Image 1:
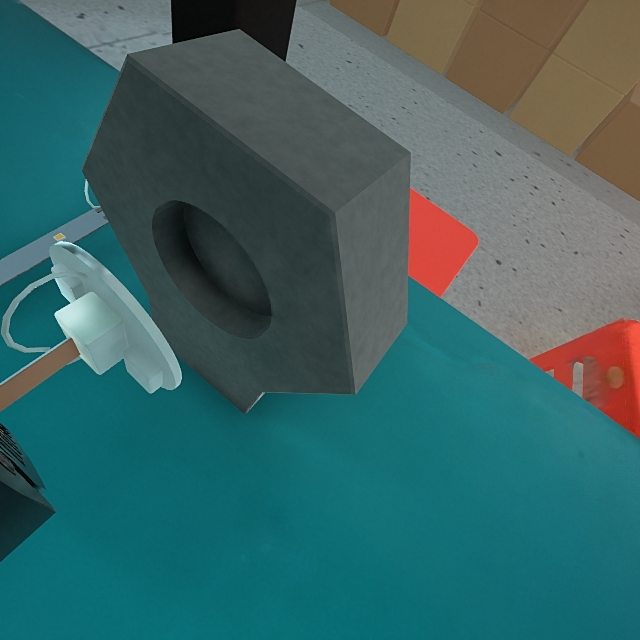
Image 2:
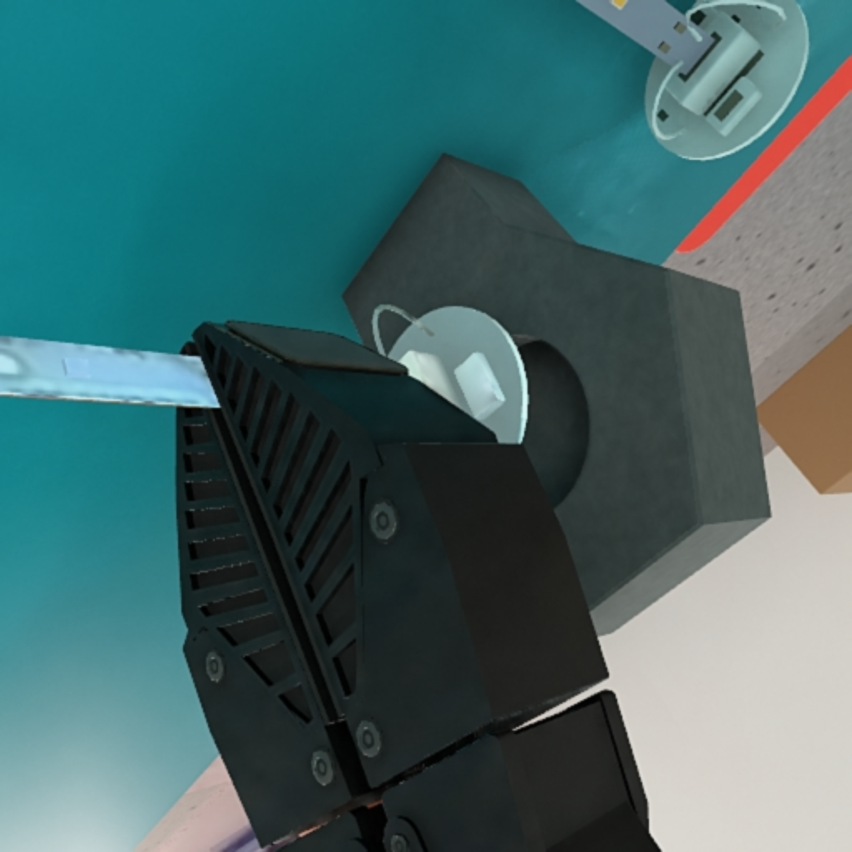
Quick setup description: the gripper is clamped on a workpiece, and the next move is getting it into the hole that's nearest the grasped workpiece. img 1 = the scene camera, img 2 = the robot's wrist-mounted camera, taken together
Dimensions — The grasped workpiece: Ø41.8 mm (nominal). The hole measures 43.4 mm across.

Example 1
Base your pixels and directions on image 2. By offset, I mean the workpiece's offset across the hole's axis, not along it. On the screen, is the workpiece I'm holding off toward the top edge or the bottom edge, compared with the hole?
top

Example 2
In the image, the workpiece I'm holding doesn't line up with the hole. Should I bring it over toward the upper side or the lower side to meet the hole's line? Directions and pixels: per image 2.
lower

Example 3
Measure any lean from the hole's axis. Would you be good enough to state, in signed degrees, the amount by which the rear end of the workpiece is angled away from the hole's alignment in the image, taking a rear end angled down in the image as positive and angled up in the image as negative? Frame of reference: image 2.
-3°

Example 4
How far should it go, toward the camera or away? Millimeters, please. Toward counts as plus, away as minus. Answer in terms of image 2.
-3 mm
